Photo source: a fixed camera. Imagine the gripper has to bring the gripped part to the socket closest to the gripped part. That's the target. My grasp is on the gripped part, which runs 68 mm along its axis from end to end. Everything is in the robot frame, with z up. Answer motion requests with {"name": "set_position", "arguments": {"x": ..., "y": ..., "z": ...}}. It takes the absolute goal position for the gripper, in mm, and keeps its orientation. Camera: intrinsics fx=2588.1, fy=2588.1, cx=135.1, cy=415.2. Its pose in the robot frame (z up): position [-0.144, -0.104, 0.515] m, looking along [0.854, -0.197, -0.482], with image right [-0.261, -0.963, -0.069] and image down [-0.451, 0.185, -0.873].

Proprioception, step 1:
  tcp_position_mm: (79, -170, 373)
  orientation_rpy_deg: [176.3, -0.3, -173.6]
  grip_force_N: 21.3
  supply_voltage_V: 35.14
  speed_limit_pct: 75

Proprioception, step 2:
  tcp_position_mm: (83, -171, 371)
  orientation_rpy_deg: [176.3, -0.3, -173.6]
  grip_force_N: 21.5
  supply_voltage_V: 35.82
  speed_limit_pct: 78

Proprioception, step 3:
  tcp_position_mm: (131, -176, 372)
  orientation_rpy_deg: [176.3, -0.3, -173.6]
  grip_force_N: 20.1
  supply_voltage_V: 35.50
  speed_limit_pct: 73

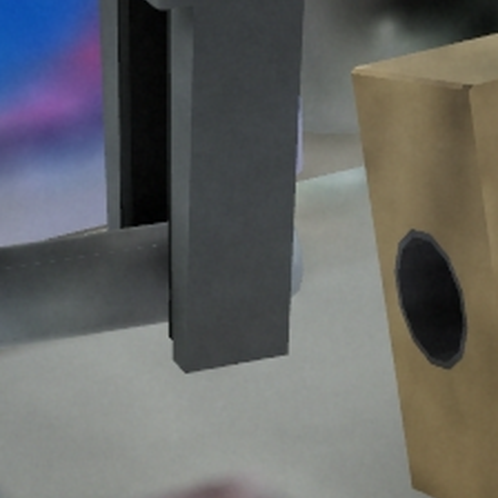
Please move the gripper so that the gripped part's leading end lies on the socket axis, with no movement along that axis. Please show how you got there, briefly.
Now at (131, -176, 372)
Move by (-3, 0, -10)
x: 131 - 3 = 128
y: -176 + 0 = -176
z: 372 - 10 = 362
Final answer: {"name": "set_position", "arguments": {"x": 128, "y": -176, "z": 362}}
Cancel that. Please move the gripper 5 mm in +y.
{"name": "set_position", "arguments": {"x": 131, "y": -171, "z": 372}}
